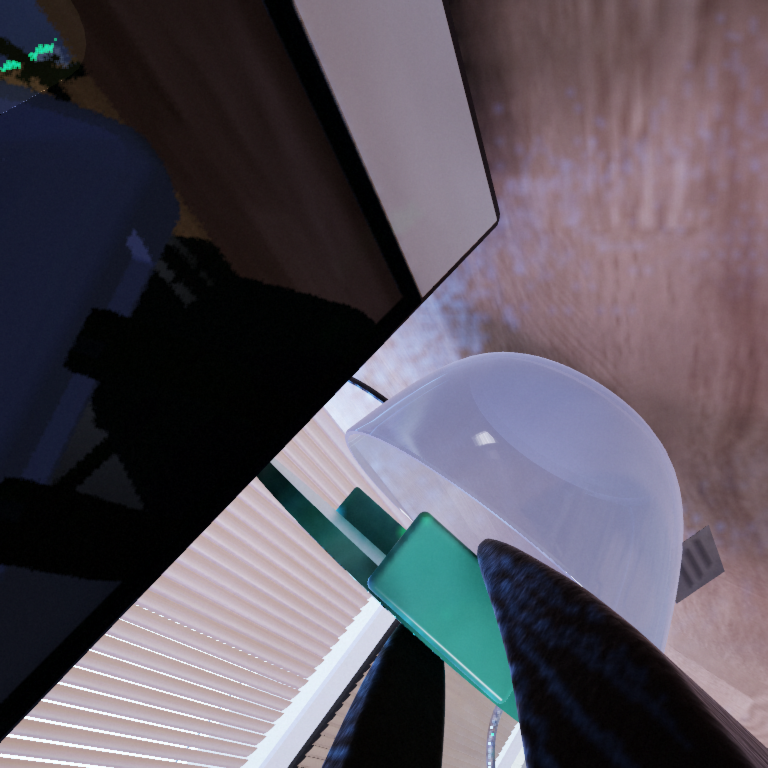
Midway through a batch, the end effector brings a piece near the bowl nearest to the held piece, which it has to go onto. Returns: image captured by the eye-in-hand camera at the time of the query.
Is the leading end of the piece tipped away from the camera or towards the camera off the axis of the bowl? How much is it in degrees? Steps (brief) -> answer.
If it were straight, the piece would be seen about 83° from end-on
It's seen about 86° from end-on
Its back end leans 86 - 83 = 3° away from the camera, so its leading end points towards the camera
=> Towards, 3°

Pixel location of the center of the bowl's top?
(470, 547)

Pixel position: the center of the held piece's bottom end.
(416, 527)

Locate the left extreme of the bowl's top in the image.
(345, 442)

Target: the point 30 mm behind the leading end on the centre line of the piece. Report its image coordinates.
(369, 588)

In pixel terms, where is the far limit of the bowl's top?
(452, 559)

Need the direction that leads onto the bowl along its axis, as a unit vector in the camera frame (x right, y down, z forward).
[0.65, -0.70, 0.31]

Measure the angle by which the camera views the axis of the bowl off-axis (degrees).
81°

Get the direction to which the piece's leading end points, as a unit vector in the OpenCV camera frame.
[0.65, -0.72, 0.26]

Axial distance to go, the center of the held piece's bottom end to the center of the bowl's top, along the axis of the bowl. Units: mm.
8.1 mm

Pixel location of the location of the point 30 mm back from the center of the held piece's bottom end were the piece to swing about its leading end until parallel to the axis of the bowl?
(369, 588)

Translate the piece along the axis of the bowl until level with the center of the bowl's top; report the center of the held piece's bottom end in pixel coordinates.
(428, 512)
